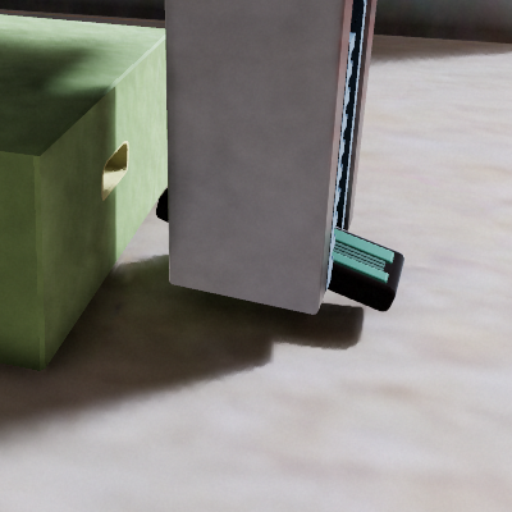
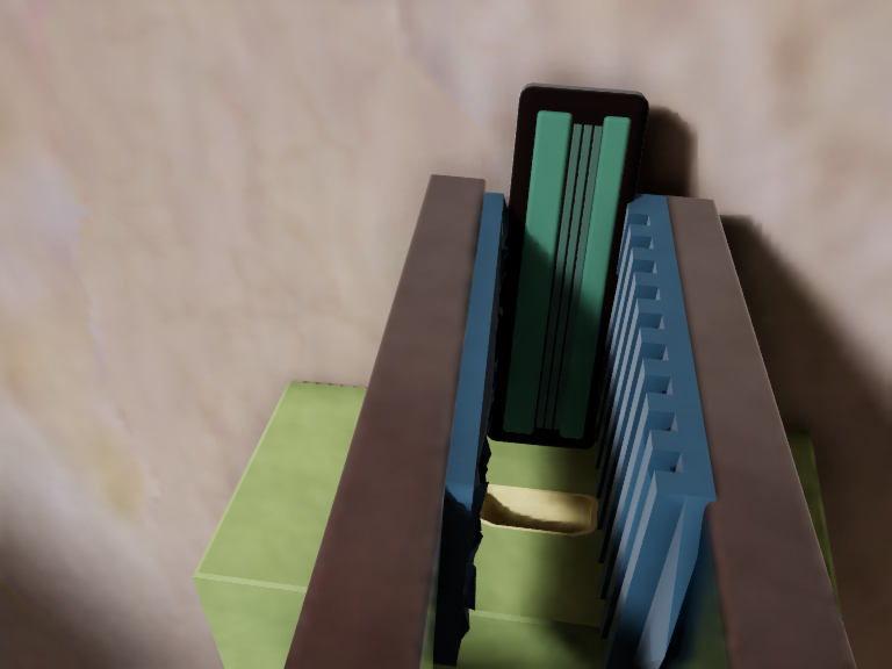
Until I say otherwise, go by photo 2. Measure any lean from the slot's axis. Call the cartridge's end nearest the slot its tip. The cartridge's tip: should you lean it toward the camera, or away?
away
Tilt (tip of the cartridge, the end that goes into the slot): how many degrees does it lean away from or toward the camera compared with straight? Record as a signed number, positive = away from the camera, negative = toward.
-13.5°
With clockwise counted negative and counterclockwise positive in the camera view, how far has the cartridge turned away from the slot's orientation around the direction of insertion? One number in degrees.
+6.4°
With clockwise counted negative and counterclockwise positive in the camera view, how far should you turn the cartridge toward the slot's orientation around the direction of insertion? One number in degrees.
-6.4°
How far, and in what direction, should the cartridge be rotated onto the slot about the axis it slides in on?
6.4 degrees clockwise
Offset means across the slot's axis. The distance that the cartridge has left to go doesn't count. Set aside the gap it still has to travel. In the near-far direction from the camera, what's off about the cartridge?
It's too far from the camera.
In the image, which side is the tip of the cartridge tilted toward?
Left
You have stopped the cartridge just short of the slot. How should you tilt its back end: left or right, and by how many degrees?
Left, 5.2°
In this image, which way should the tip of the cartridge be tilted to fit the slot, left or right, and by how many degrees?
Right, 5.2 degrees
